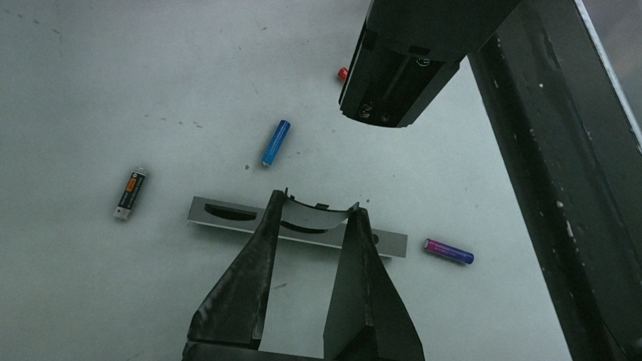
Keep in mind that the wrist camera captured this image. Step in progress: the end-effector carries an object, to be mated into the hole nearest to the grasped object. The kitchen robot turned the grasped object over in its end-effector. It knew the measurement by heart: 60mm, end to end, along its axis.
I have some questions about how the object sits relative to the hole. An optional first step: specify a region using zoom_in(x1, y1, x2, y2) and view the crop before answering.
zoom_in(260, 180, 360, 280)
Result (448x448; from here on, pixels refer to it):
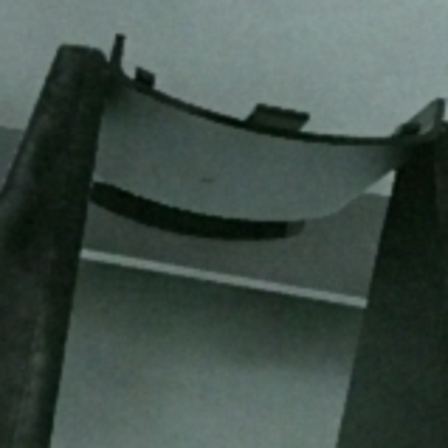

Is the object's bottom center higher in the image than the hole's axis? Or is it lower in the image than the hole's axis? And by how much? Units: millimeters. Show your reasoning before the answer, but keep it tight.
Bottom at [210, 188], hole at [192, 209]
Gap along the axis ≈ 29.9 mm
Pushed straight in, it lands at [196, 205]
Its miss has a component of 4.3 px up in the image
Scale that way ≈ 5.85 px/mm
Offset = 4.3 / 5.85 = 0.7 mm
So: higher, 0.7 mm

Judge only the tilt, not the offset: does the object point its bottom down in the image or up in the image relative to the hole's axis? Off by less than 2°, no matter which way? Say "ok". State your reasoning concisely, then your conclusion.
Bottom at [210, 188]
50 mm back along its center line: [269, 112]
If it were straight, that would be at [245, 145]
The difference has a component of 33.9 px up in the image
At about 8.55 px/mm, that's 33.9 / 8.55 = 4.0 mm
Its upper end leans asin(4.0 / 50) = 5° that way, so its bottom points down in the image
So: down

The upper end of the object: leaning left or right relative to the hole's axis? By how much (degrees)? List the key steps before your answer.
Bottom at [210, 188]
50 mm back along its center line: [269, 112]
If it were straight, that would be at [245, 145]
The difference has a component of 24.2 px right
At about 8.6 px/mm, that's 24.2 / 8.6 = 2.8 mm
Its upper end leans asin(2.8 / 50) = 3° that way, so its bottom points left
So: right, 3°

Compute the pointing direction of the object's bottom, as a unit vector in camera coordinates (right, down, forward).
[-0.18, 0.30, 0.94]
